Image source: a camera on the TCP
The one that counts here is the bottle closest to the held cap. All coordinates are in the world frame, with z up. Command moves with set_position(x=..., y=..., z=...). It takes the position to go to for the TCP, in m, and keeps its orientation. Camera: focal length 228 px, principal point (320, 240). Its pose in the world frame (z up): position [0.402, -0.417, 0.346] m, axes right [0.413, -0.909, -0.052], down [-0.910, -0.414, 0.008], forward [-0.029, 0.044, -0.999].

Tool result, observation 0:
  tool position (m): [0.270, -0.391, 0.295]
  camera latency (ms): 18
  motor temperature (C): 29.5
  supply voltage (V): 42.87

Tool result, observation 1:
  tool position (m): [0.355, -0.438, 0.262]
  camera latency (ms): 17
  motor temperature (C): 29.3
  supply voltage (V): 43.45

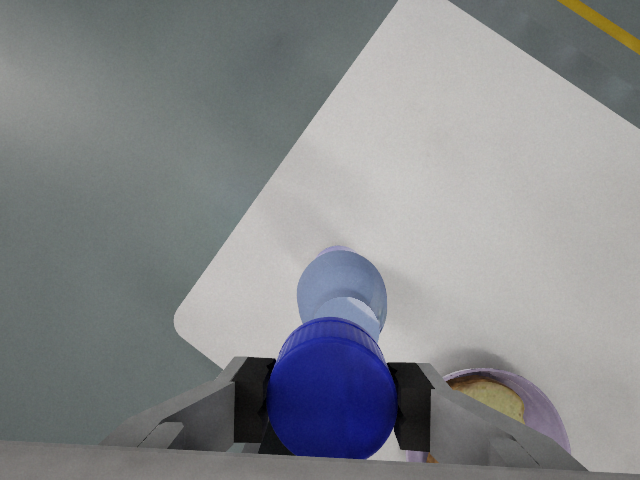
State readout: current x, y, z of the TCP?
[0.355, -0.438, 0.262]
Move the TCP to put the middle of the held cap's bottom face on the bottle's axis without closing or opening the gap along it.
set_position(x=0.360, y=-0.444, z=0.262)
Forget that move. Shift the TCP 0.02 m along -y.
set_position(x=0.355, y=-0.458, z=0.262)
